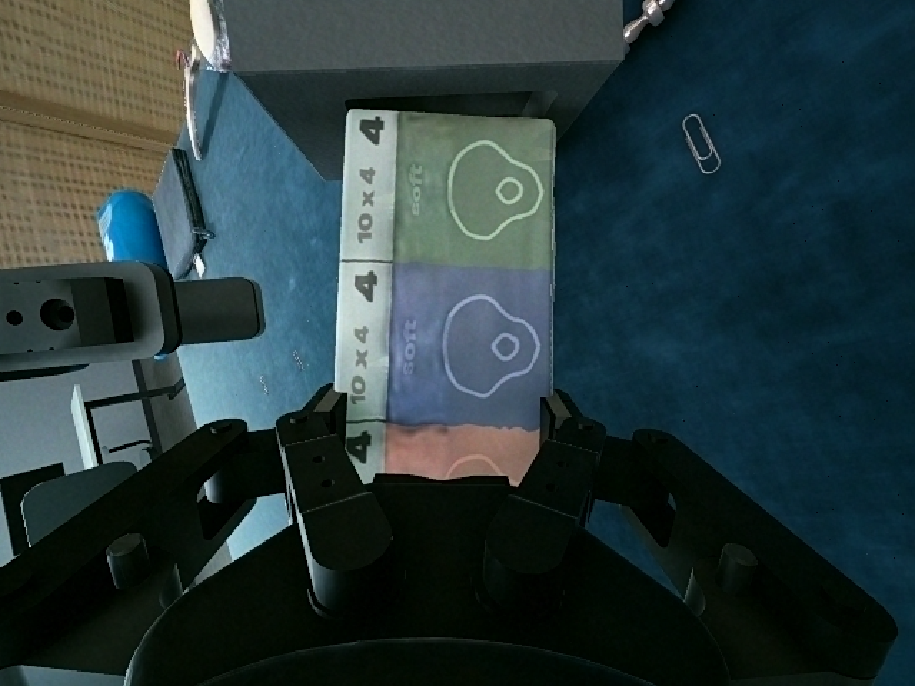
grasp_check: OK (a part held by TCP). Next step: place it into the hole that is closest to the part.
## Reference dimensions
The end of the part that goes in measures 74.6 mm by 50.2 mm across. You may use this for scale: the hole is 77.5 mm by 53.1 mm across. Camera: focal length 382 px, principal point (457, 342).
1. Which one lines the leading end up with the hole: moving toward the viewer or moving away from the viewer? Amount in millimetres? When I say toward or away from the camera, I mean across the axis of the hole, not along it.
Away, 4.9 mm

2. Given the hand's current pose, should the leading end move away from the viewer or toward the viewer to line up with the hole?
Away

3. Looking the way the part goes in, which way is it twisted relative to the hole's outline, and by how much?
Counterclockwise, 3°

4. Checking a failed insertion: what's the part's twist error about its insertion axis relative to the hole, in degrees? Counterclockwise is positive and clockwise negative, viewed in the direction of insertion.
3°

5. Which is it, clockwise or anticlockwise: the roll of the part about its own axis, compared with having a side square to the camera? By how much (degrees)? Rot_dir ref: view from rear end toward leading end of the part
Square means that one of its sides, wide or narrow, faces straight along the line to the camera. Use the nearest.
0°

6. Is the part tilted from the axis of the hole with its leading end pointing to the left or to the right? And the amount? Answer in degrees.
Right, 6°

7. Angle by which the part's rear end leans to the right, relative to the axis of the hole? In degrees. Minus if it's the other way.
-6

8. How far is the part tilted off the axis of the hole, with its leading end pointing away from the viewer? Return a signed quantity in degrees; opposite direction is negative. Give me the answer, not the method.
9

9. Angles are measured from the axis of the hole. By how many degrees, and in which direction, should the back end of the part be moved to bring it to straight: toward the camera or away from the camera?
9°, away from the camera
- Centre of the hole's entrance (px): (449, 128)
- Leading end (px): (450, 147)
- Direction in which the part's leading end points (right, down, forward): [0.03, -1.00, 0.04]
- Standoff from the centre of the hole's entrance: 9.7 mm
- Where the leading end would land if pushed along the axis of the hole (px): (448, 122)
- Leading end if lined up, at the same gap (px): (450, 152)
